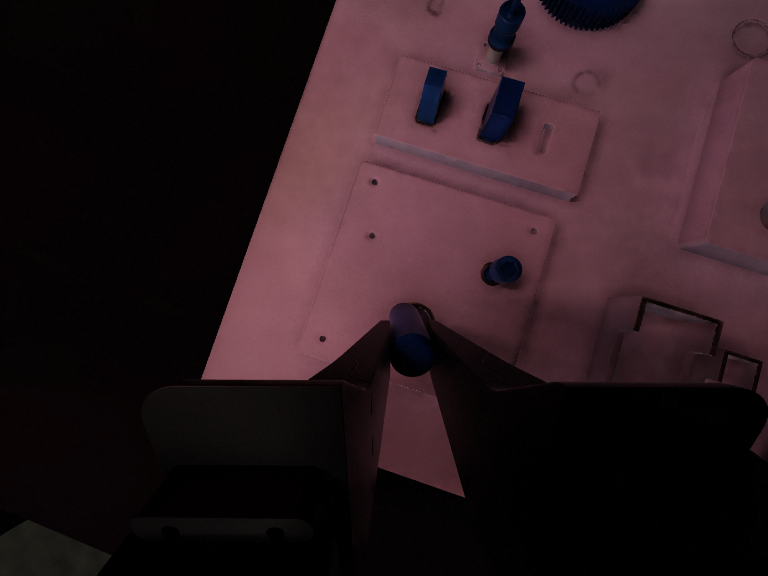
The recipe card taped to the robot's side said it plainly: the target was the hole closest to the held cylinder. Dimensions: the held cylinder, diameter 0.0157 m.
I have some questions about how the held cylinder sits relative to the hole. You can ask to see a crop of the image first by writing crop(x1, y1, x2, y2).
crop(350, 260, 460, 370)
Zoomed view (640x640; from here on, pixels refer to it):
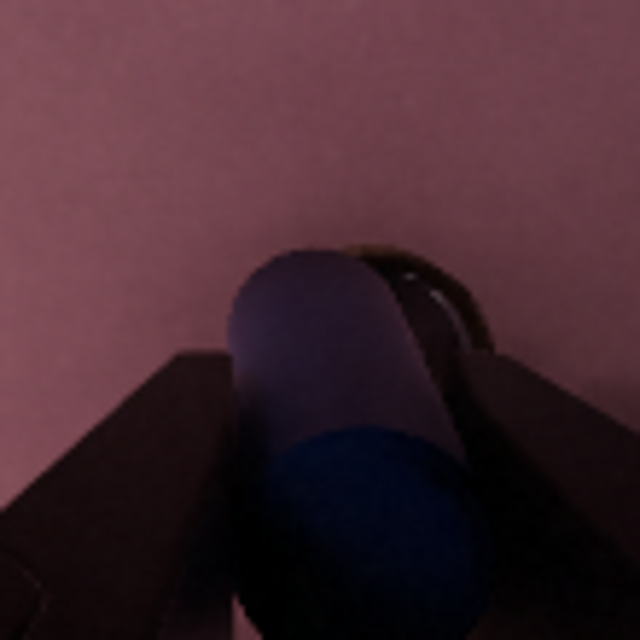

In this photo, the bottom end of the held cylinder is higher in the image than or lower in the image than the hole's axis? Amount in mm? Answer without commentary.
higher, 3.6 mm

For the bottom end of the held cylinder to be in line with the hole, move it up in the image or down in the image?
down
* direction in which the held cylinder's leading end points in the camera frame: [0.01, -0.16, 0.99]

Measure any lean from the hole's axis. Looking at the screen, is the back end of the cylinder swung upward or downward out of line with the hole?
downward

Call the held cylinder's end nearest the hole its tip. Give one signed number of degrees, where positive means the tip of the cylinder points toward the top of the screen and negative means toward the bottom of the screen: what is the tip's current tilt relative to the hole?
13

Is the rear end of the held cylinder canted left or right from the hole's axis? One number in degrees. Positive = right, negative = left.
0

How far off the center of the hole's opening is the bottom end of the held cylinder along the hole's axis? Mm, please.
Hard to tell when looking along the axis: about 0 to 7 mm. A side view would help.
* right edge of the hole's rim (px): (478, 370)
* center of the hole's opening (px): (375, 370)

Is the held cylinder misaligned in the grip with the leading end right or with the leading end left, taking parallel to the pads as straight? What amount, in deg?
0°
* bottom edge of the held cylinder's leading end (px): (313, 416)
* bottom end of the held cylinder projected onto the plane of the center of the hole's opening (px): (312, 330)
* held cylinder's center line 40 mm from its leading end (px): (351, 500)
